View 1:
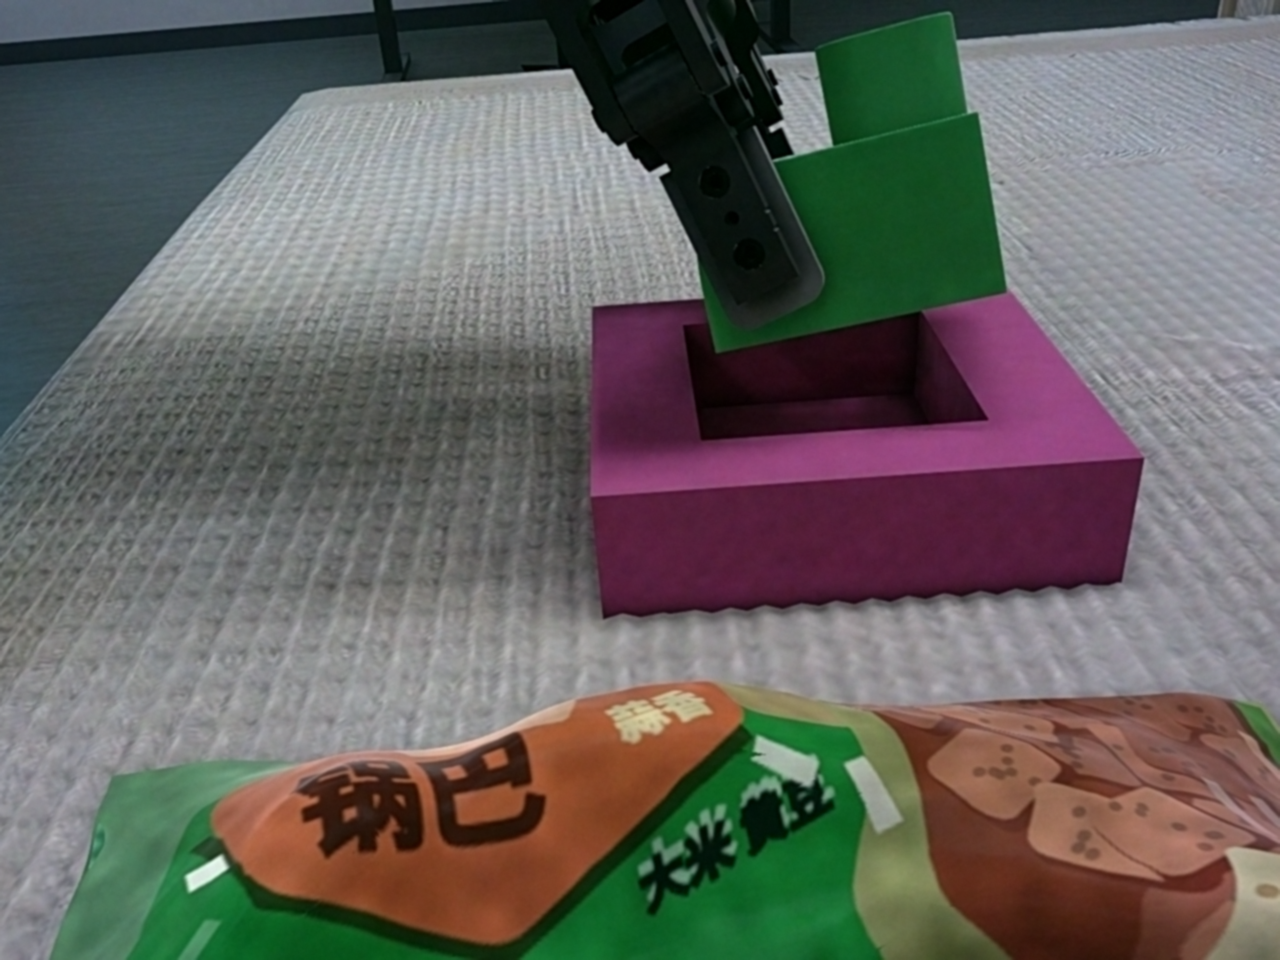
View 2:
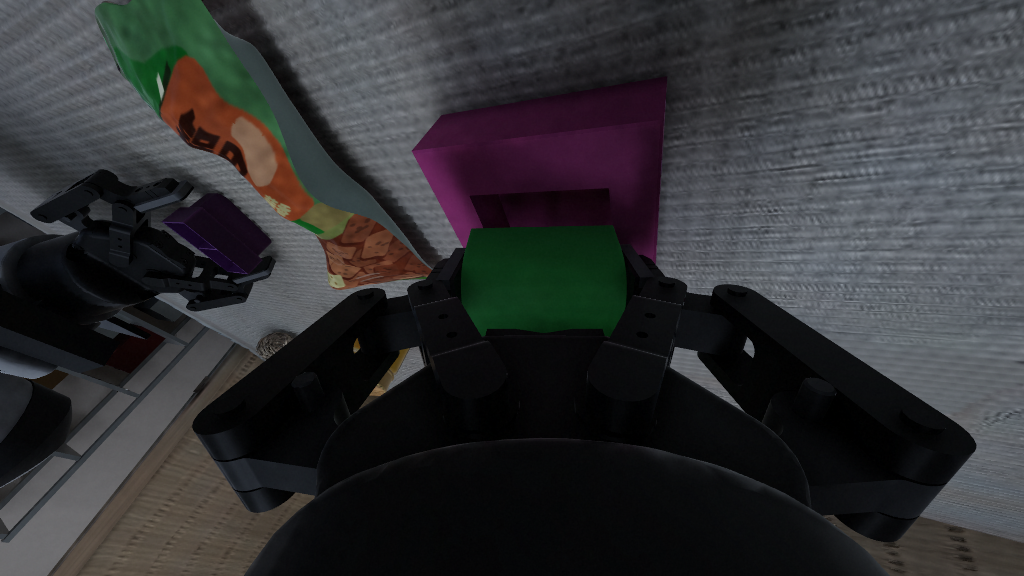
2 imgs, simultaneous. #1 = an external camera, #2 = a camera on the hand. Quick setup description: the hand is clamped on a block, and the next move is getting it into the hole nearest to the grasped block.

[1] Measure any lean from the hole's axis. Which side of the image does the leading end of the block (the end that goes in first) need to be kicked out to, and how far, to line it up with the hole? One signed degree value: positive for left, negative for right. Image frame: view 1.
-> 12°

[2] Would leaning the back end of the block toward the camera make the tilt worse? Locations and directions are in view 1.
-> No

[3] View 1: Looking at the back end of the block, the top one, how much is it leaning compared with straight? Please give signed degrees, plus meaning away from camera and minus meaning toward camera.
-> +15°

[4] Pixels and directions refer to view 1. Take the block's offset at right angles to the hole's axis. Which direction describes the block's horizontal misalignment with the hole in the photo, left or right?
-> Right
